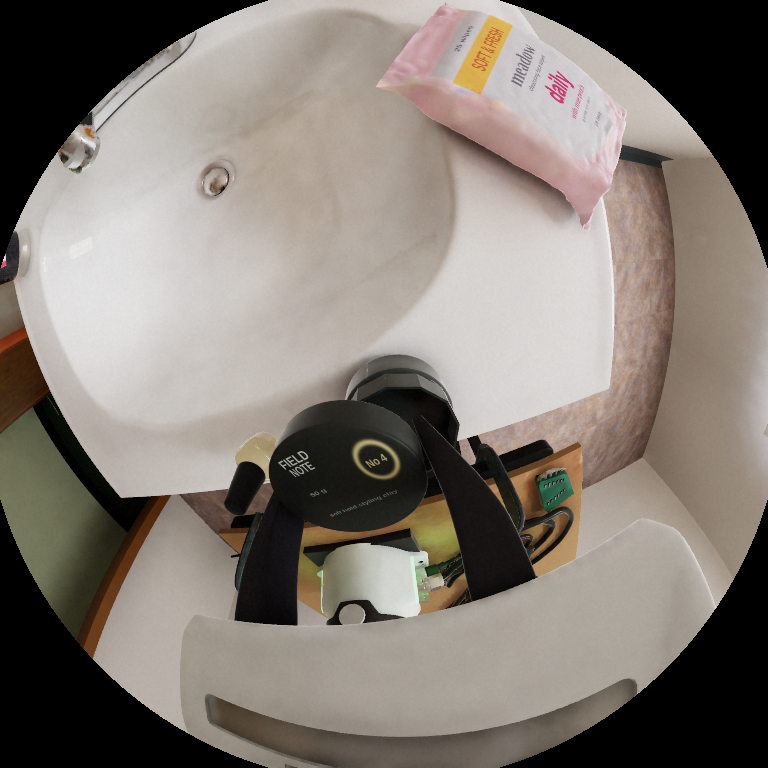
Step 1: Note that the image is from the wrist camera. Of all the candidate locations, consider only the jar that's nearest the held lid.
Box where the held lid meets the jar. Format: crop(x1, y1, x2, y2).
crop(170, 280, 480, 590)
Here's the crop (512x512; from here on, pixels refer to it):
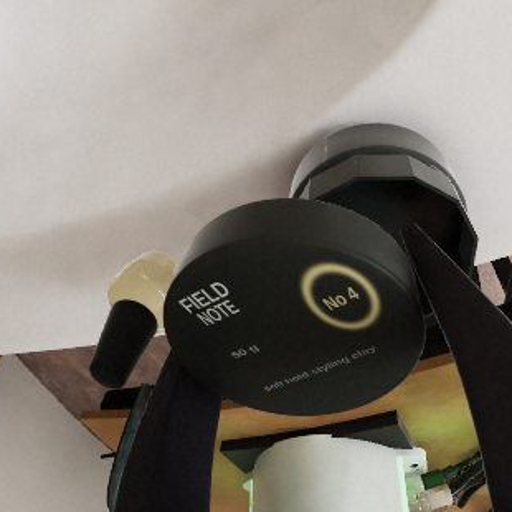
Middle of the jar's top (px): [381, 262]
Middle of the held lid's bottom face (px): [296, 299]
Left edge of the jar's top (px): [282, 263]
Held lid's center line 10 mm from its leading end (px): [294, 322]
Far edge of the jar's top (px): [377, 330]
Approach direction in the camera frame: [-0.03, -0.45, 0.89]
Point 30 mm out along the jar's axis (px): [389, 327]
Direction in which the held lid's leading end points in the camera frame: [-0.03, -0.45, 0.89]
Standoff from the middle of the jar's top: 17 mm
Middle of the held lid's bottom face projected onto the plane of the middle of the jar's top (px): [300, 266]
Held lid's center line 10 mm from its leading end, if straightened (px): [294, 322]
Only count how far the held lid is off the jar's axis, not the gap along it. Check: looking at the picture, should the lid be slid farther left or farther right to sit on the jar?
Farther right
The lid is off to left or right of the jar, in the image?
Left
